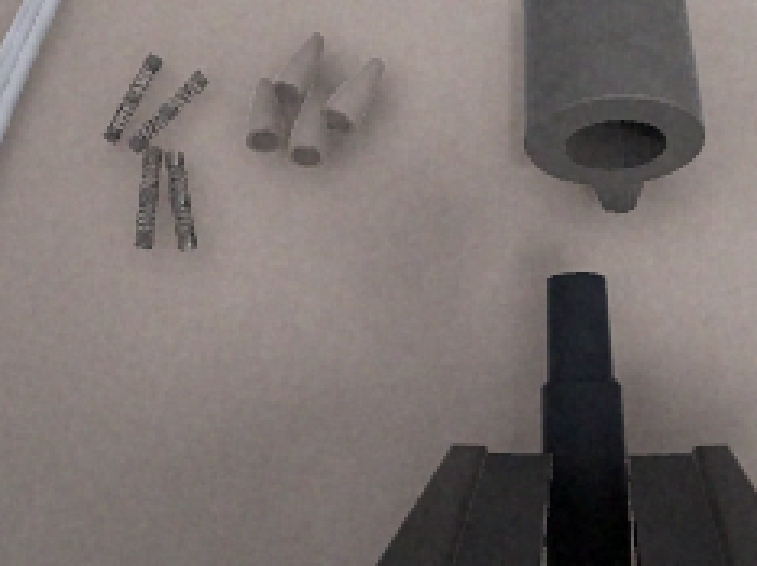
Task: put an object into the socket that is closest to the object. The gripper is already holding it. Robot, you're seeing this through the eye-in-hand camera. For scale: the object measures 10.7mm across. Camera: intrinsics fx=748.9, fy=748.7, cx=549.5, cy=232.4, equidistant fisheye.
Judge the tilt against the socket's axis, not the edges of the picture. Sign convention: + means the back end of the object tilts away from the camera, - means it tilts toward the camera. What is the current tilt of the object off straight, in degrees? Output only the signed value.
+3
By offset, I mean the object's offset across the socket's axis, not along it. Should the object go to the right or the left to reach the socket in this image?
The right
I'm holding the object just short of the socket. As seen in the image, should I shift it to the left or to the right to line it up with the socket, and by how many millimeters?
To the right, 6.7 mm
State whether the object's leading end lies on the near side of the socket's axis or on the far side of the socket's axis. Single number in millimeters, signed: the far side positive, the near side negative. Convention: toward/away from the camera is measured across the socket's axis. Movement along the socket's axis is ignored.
-9.4
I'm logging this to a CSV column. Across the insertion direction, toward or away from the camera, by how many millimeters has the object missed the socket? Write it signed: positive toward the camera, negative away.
9.4
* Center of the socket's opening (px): (615, 146)
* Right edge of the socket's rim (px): (667, 143)
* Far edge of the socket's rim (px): (616, 170)
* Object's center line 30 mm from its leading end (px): (586, 513)
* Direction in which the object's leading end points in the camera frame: [-0.04, -0.95, 0.32]
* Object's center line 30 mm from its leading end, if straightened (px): (585, 514)
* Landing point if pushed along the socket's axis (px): (568, 117)
